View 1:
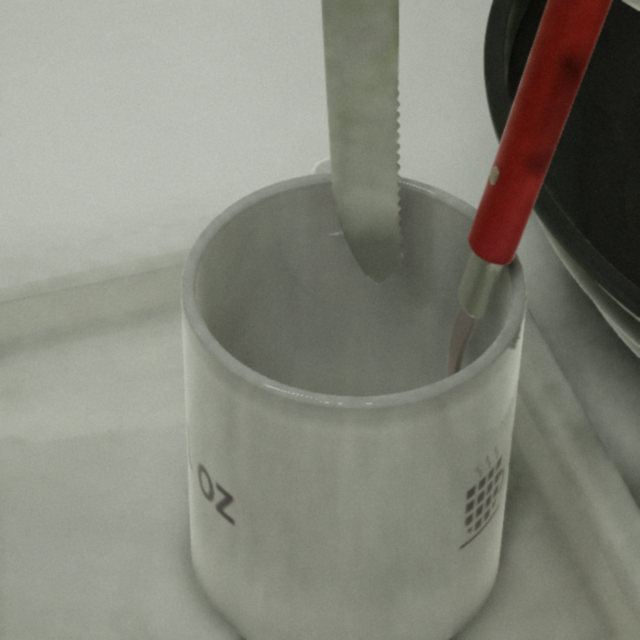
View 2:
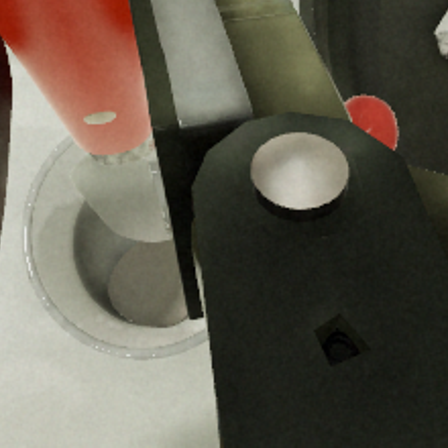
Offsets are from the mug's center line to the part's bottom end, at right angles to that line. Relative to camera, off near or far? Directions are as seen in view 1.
Near
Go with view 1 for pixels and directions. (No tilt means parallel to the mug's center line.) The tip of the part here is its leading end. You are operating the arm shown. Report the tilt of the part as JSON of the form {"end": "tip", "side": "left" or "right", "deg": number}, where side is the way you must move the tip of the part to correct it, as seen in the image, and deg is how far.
{"end": "tip", "side": "left", "deg": 3.3}
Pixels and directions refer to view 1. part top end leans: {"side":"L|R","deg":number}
{"side":"L","deg":3.3}
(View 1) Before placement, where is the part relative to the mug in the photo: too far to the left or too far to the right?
It's too far to the right.
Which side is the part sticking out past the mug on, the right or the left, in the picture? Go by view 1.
right
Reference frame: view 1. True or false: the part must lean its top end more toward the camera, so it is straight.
True
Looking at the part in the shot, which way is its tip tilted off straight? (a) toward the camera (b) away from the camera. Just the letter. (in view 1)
a
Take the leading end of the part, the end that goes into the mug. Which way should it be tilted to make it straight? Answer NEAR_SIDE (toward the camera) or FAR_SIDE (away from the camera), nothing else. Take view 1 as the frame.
FAR_SIDE
